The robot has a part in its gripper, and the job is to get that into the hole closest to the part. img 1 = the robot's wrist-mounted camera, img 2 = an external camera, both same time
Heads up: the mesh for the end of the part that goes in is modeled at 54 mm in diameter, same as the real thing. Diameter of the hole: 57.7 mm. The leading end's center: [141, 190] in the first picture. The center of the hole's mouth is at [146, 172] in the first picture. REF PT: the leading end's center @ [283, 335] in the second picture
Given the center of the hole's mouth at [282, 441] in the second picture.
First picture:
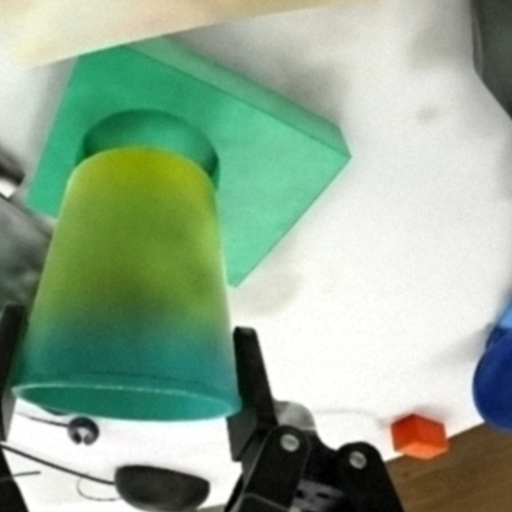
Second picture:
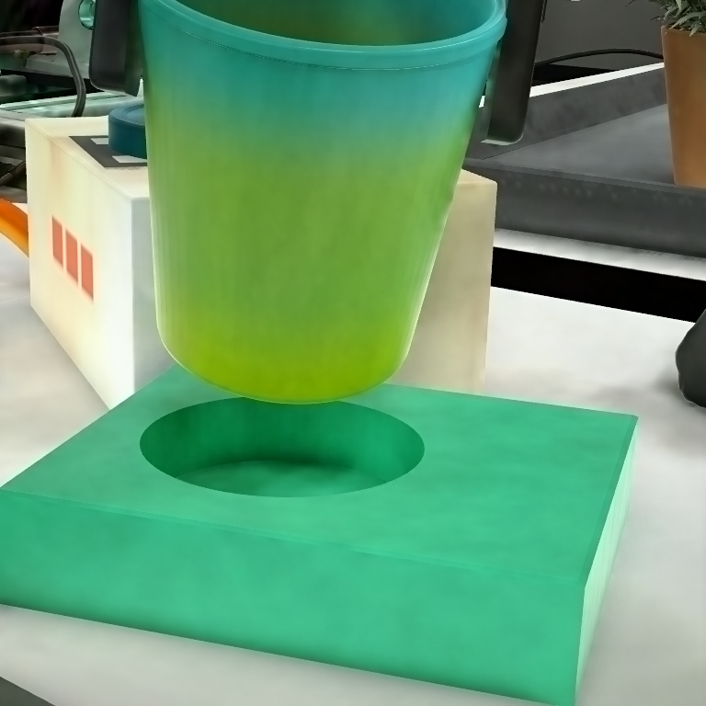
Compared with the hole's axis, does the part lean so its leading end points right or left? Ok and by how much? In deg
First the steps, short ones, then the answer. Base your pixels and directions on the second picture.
Leading end at [283, 335]
50 mm back along its center line: [308, 109]
If it were straight, that would be at [289, 88]
The difference has a component of 19.4 px right
At about 5.28 px/mm, that's 19.4 / 5.28 = 3.7 mm
Its back end leans asin(3.7 / 50) = 4° that way, so its leading end points left
Answer: 4° left
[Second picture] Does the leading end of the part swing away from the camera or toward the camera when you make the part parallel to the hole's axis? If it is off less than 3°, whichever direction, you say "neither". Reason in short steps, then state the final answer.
If it were straight, the part would be seen about 74° from end-on
It's seen about 57° from end-on
Its back end leans 74 - 57 = 17° toward the camera, so its leading end points away from the camera
Answer: Toward
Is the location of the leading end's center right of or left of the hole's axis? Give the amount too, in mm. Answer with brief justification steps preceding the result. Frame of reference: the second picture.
Leading end at [283, 335], hole at [282, 441]
Gap along the axis ≈ 20.3 mm
Pushed straight in, it lands at [281, 429]
Its miss has a component of 1.8 px left
Scale that way ≈ 4.86 px/mm
Offset = 1.8 / 4.86 = 0.4 mm
Answer: 0.4 mm left
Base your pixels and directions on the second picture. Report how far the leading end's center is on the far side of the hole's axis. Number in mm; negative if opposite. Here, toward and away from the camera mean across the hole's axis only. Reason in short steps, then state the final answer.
The second picture: leading end at [283, 335], hole at [282, 441]
The first picture: leading end at [141, 190], hole at [146, 172]
Let g be the gap along the axis, d the offset away from the second picture's camera, and s the offset to the right in the second picture
s ≈ -0.4 mm
In the second picture it looks 21.6 mm out along the axis: 0.94 g + 0.35 d = 21.6
In the first picture it looks 6.5 mm out along the axis: 0.61 g - 0.79 d - 0.04 s = 6.5
Solving: g = 20.2 mm, d = 7.4 mm
Answer: 7.4
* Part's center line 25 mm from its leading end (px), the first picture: [136, 253]
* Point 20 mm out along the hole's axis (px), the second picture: [285, 347]
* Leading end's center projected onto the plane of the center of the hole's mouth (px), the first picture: [147, 157]
